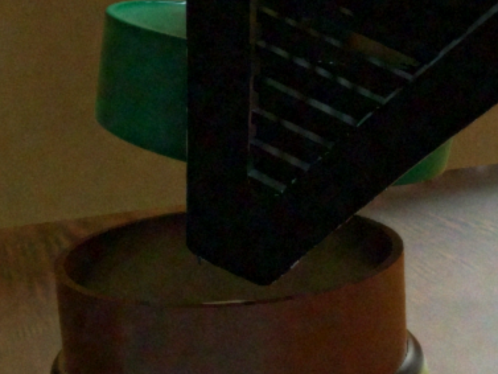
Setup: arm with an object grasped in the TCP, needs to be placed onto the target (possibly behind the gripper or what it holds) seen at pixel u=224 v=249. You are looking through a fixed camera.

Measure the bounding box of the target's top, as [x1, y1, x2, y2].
[52, 205, 402, 307]
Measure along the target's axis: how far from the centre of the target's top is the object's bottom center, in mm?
14.5 mm
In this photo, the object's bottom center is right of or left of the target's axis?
Right
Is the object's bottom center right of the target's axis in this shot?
Yes
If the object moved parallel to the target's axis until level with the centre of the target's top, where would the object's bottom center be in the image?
(270, 207)
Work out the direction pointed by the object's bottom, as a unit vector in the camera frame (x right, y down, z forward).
[-0.11, 0.95, 0.31]
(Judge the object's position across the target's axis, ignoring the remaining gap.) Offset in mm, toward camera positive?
-26.7 mm
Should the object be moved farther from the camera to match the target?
No
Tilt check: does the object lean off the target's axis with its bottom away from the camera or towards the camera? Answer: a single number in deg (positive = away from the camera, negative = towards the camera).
2.6
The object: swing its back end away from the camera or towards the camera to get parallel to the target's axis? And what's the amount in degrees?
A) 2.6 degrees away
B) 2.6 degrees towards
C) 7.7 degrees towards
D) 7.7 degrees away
A
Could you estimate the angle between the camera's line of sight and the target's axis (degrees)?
73.5 degrees
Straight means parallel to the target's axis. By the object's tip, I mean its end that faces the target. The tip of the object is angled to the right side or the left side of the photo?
It is angled to the left side.
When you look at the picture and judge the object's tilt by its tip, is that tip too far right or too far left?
The tip is too far left.
